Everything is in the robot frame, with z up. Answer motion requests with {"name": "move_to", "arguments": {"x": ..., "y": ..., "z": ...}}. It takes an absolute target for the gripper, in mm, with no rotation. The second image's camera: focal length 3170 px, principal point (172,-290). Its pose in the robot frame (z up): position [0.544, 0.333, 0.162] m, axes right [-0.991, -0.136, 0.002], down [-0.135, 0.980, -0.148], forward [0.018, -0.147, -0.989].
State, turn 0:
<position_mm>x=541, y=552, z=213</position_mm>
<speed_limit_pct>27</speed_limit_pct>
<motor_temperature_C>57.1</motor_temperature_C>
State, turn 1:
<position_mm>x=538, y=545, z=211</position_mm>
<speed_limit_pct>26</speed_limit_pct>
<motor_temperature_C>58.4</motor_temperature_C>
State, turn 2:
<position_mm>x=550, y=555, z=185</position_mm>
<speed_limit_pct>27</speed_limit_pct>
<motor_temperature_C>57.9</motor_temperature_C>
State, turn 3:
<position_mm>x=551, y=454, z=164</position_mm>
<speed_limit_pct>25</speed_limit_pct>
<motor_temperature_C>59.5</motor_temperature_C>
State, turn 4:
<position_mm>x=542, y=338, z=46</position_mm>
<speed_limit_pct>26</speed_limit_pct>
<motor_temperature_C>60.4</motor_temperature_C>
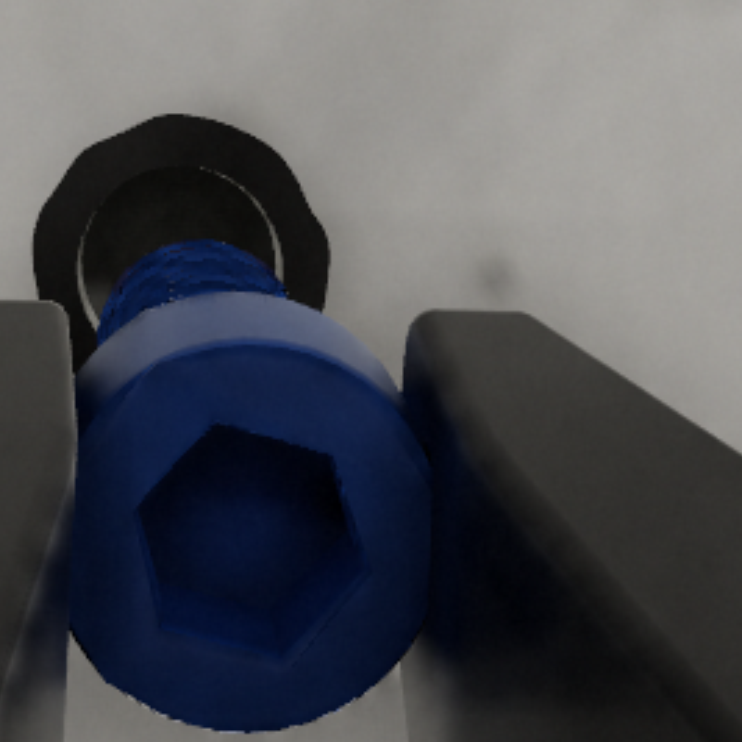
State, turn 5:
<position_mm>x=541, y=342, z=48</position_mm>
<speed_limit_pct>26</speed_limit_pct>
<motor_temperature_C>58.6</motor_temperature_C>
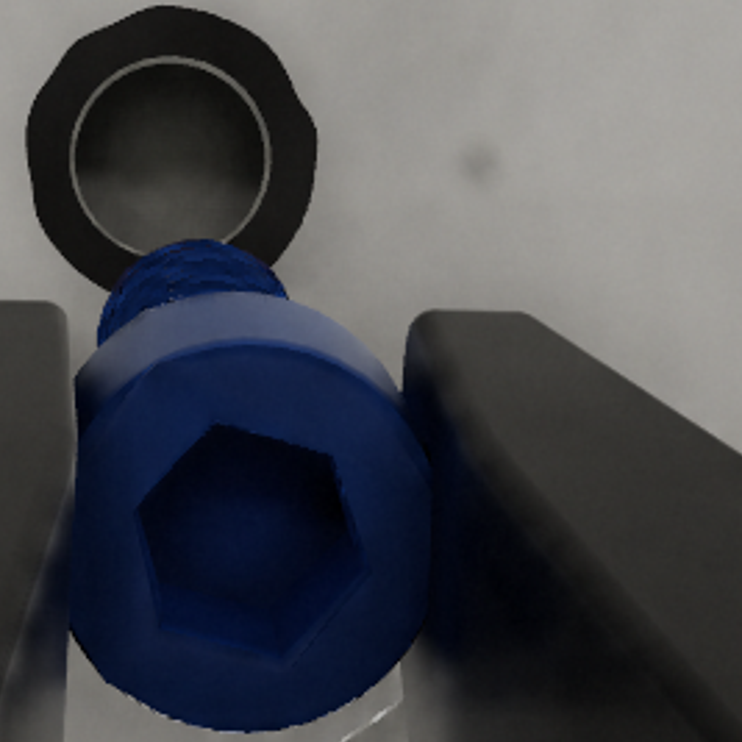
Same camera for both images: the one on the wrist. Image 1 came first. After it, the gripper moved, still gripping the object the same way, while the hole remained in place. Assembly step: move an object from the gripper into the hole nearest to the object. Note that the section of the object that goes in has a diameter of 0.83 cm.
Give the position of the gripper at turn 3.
x=551, y=454, z=164
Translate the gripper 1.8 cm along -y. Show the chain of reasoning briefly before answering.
Now at x=541, y=342, z=48
Move by x=0, y=-18, z=0
x: 541 + 0 = 541
y: 342 - 18 = 324
z: 48 + 0 = 48
So: {"name": "move_to", "arguments": {"x": 541, "y": 324, "z": 48}}
